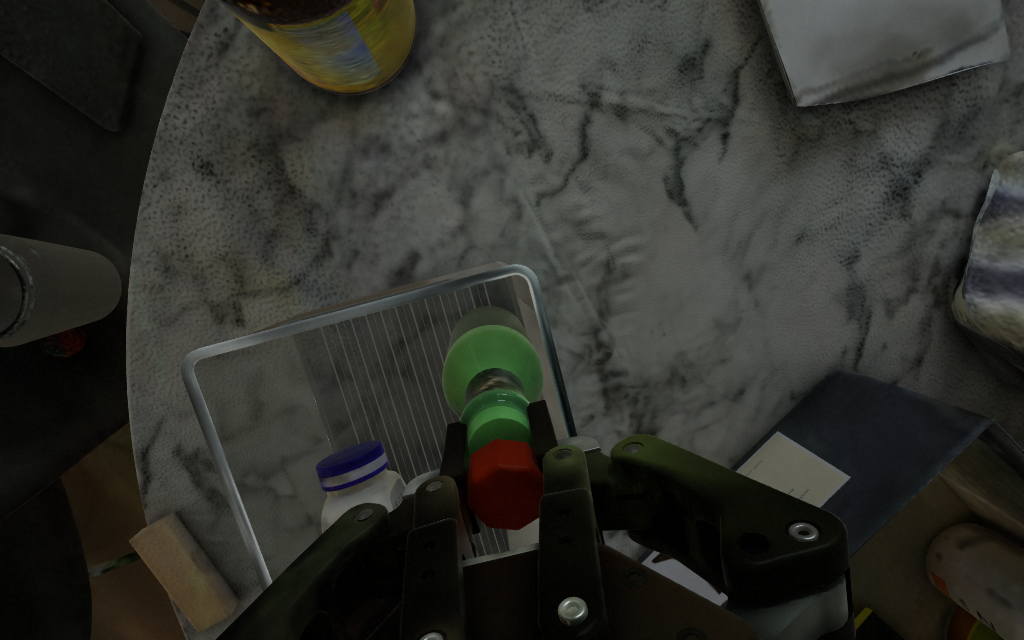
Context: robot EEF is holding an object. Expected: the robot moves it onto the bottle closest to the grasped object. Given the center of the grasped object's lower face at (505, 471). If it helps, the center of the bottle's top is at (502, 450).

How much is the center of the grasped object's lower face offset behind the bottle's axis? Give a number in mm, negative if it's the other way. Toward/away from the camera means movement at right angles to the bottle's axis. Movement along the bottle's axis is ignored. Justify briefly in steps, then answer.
Leading end at (505, 471), bottle at (502, 450)
Gap along the axis ≈ 6.4 mm
Pushed straight on, it lands at (504, 463)
Its miss has a component of 12.9 px away from the viewer
Scale that way ≈ 2.96 px/mm
Offset = 12.9 / 2.96 = 4.4 mm
Final answer: 4.4
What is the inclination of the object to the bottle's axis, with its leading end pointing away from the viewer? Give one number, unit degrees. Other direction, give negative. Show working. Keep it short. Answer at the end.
Leading end at (505, 471)
10 mm back along its center line: (507, 492)
If it were straight, that would be at (507, 486)
The difference has a component of 6.7 px away from the viewer
At about 3.21 px/mm, that's 6.7 / 3.21 = 2.1 mm
Its rear end leans asin(2.1 / 10) = 12° that way, so its leading end points toward the viewer
Final answer: -12
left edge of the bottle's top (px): (468, 455)
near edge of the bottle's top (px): (498, 417)
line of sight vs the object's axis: 36°
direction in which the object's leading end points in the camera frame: [-0.08, -0.35, 0.93]
